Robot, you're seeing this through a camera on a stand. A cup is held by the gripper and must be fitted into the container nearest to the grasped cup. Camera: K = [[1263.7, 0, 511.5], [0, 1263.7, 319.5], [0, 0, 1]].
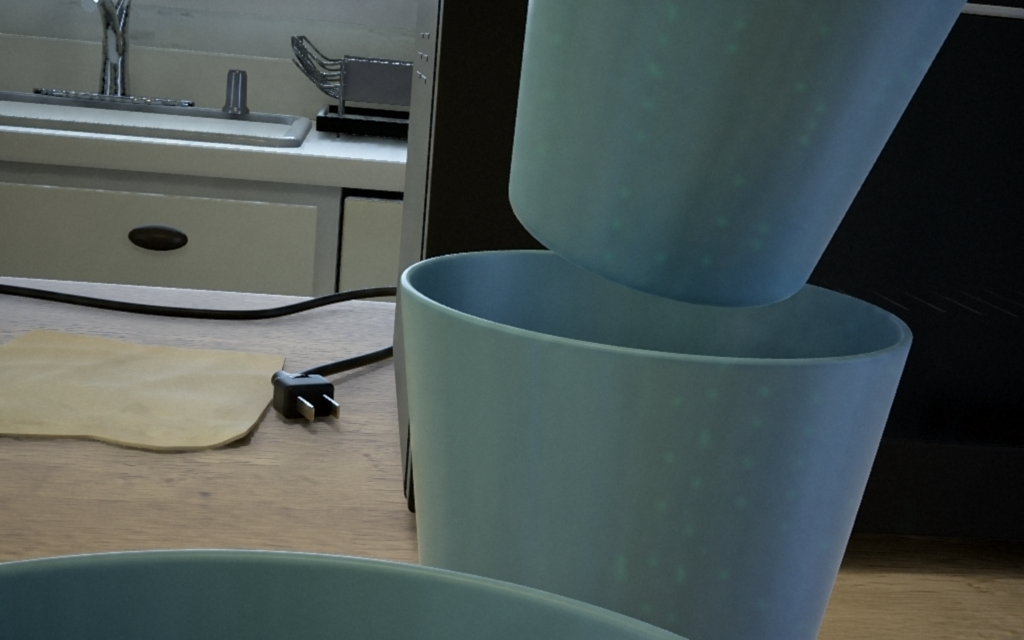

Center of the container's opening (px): (652, 296)
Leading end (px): (654, 238)
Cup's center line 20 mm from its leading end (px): (689, 131)
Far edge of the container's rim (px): (656, 259)
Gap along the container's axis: 10.1 mm
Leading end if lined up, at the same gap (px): (658, 239)
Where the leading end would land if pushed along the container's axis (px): (647, 295)
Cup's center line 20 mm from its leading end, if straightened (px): (668, 122)
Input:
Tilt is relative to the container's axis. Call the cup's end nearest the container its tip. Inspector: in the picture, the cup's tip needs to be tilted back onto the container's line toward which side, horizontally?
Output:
Right
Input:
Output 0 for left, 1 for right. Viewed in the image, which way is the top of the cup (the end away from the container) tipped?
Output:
1
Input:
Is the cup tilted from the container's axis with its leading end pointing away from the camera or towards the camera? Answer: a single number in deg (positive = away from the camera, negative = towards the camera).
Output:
13
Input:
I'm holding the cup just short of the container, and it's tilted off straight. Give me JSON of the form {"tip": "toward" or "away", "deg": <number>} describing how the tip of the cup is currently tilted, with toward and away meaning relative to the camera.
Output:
{"tip": "away", "deg": 13}
